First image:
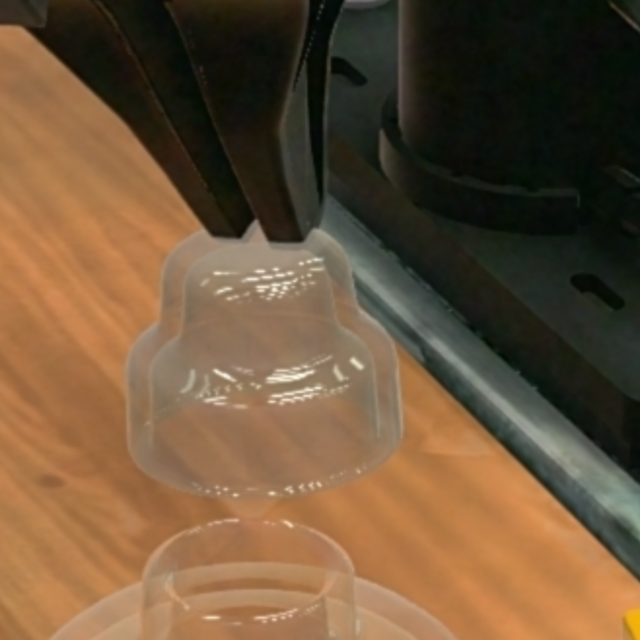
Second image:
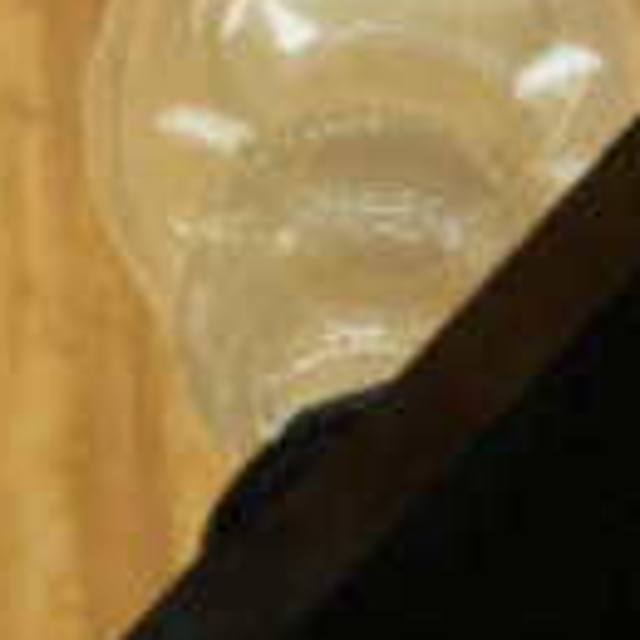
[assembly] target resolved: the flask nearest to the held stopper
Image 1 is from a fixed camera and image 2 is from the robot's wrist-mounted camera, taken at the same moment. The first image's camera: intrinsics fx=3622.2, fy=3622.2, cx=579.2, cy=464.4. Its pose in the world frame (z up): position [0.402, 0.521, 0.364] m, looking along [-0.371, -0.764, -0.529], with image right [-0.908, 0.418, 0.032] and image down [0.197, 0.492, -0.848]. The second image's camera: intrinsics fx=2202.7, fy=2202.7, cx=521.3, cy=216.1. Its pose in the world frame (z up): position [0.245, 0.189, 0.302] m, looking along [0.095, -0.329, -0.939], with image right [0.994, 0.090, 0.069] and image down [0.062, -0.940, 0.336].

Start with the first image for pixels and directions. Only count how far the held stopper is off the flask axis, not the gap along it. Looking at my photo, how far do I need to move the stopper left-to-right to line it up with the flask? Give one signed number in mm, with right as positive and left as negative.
-2.8 mm
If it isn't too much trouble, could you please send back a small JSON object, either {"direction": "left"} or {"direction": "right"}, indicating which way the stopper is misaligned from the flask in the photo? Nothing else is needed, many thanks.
{"direction": "right"}
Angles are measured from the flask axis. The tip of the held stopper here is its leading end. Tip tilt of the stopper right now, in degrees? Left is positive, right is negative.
-2.3°
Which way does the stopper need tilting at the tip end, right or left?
Left
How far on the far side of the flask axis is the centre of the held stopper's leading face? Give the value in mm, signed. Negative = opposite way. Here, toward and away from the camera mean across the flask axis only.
0.6
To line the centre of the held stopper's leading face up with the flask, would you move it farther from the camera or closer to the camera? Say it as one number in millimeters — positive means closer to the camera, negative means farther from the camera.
0.6
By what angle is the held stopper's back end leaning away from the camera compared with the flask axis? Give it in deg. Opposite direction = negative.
6.2
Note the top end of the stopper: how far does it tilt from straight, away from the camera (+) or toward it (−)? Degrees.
6.2°
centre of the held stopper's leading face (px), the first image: (266, 441)
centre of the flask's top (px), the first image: (248, 567)
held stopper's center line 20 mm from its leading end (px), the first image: (258, 312)
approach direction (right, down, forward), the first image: [-0.03, 0.85, 0.53]
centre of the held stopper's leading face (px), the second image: (371, 278)
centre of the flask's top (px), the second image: (396, 215)
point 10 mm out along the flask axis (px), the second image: (397, 247)
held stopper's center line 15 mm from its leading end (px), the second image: (371, 352)
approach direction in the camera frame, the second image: [-0.07, -0.34, 0.94]
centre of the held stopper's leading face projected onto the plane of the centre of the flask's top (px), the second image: (370, 210)
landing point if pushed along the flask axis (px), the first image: (268, 564)
